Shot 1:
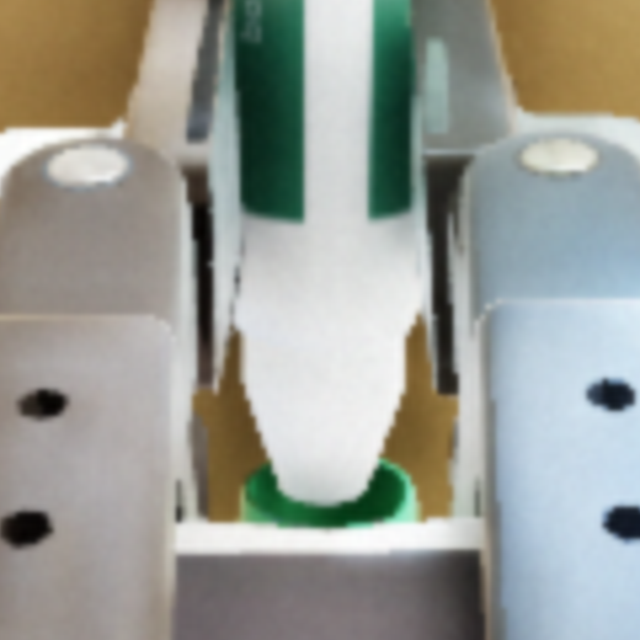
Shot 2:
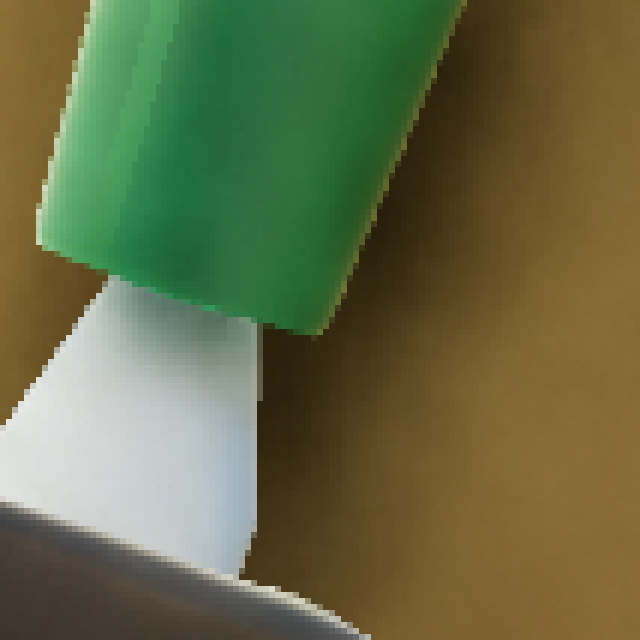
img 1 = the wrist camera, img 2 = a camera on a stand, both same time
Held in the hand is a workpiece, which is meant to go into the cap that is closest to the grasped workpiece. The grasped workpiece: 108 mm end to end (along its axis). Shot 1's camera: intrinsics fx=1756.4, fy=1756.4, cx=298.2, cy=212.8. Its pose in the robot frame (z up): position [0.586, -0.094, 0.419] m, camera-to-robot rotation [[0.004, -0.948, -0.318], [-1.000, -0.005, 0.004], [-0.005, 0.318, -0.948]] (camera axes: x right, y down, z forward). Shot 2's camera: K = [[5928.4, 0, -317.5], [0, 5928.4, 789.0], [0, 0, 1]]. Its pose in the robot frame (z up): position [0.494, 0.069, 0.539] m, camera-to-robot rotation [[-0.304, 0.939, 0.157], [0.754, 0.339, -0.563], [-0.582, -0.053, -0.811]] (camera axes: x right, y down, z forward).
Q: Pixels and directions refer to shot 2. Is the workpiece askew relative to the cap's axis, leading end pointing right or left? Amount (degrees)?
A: 1° left
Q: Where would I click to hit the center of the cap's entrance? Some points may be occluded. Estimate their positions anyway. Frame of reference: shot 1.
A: [328, 488]
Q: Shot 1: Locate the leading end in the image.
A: [323, 484]
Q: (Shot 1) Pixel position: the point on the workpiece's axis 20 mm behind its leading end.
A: [324, 281]
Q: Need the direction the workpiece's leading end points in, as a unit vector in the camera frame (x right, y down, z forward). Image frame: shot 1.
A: [0.00, 0.95, 0.31]
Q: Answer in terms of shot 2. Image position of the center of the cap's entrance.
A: [177, 288]
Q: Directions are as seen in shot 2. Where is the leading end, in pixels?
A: [185, 297]
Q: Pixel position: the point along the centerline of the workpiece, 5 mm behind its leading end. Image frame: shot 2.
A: [156, 388]
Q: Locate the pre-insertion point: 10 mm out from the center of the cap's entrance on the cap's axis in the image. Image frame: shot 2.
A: [117, 469]
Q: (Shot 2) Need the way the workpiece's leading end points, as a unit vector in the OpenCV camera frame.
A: [0.30, -0.94, -0.16]
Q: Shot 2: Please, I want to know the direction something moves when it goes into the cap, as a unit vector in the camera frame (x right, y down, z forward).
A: [0.31, -0.94, -0.16]
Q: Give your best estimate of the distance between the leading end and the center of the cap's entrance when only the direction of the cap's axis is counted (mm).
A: 0.3
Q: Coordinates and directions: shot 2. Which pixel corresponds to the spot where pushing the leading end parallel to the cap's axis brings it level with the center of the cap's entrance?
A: [187, 291]
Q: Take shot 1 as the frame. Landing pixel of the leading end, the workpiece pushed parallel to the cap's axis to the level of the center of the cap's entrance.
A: [323, 487]
